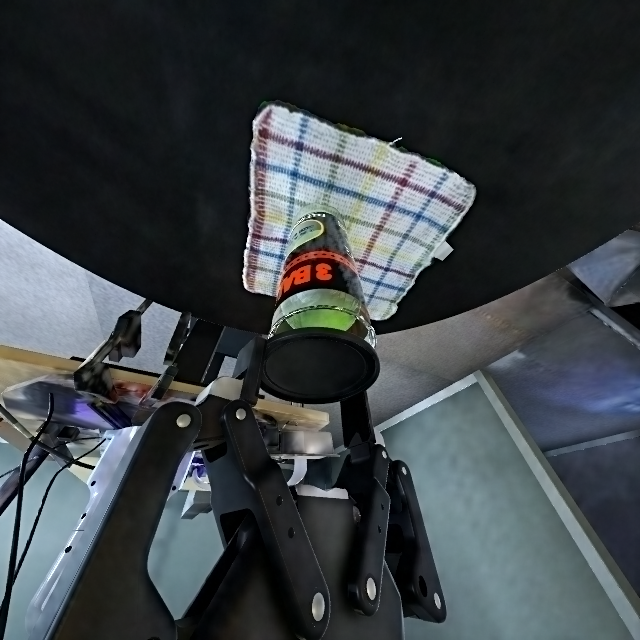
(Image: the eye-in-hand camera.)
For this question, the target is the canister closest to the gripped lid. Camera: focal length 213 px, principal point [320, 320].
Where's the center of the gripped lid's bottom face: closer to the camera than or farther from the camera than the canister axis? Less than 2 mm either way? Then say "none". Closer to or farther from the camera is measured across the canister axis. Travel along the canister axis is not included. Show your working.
Leading end at [315, 369], canister at [321, 348]
Gap along the axis ≈ 14.1 mm
Pushed straight on, it lands at [315, 351]
Its miss has a component of 3.0 px farther from the camera
Scale that way ≈ 0.89 px/mm
Offset = 3.0 / 0.89 = 3.4 mm
Answer: farther
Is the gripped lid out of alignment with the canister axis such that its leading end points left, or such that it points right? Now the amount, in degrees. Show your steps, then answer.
Leading end at [315, 369]
10 mm back along its center line: [315, 383]
If it were straight, that would be at [315, 383]
The difference has a component of 0.0 px right
At about 1.61 px/mm, that's 0.0 / 1.61 = 0.0 mm
Its rear end leans asin(0.0 / 10) = 0° that way
Answer: 0 degrees
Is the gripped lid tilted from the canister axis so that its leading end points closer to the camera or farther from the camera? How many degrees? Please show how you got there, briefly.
If it were straight, the gripped lid would be seen about 57° from end-on
It's seen about 57° from end-on
Its rear end leans 57 - 57 = 0°
Answer: 0 degrees
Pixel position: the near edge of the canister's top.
[321, 307]
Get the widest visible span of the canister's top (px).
110 px
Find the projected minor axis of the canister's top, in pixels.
69 px
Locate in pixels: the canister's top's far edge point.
[321, 377]
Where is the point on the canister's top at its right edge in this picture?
[376, 347]
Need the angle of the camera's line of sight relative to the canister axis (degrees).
52 degrees
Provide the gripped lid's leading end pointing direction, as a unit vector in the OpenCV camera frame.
[-0.02, -0.70, 0.72]
